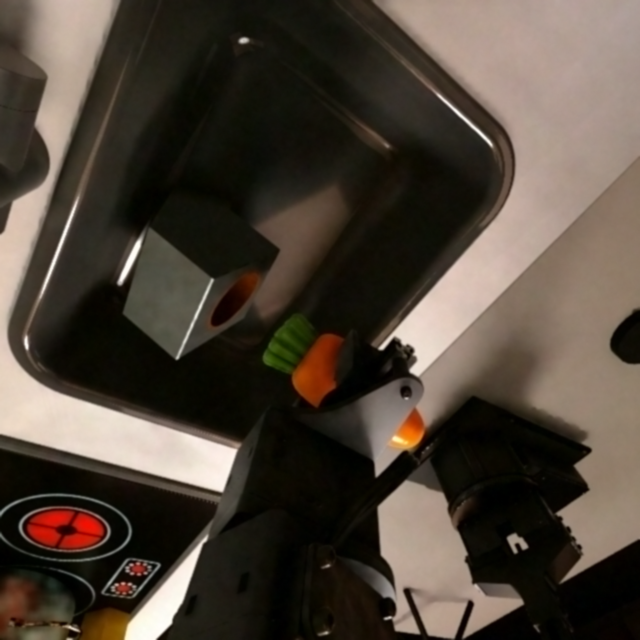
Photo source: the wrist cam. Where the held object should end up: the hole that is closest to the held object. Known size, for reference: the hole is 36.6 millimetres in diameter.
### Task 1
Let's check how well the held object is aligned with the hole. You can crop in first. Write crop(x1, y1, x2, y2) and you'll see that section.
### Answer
crop(200, 260, 500, 560)
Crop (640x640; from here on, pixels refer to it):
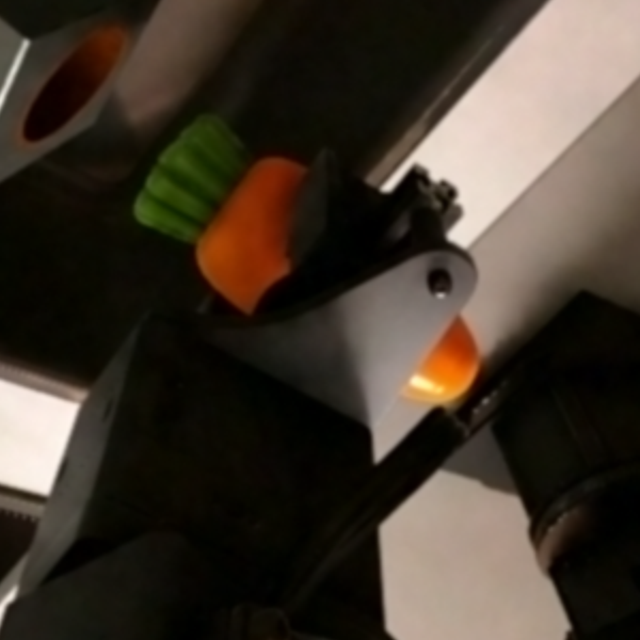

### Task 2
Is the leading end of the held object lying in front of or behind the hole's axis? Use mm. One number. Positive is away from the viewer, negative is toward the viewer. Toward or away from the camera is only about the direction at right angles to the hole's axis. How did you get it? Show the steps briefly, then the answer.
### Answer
Leading end at x=161, y=154, hole at x=75, y=85
Gap along the axis ≈ 29.2 mm
Pushed straight in, it lands at x=71, y=80
Its miss has a component of 5.9 px toward the viewer
Scale that way ≈ 1.24 px/mm
Offset = 5.9 / 1.24 = 4.8 mm
=> -4.8

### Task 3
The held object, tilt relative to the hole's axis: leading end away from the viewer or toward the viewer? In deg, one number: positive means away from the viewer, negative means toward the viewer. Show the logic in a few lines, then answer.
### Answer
If it were straight, the held object would be seen about 80° from end-on
It's seen about 83° from end-on
Its back end leans 83 - 80 = 3° away from the viewer, so its leading end points toward the viewer
=> -3

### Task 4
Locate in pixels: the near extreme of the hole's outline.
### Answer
x=56, y=70
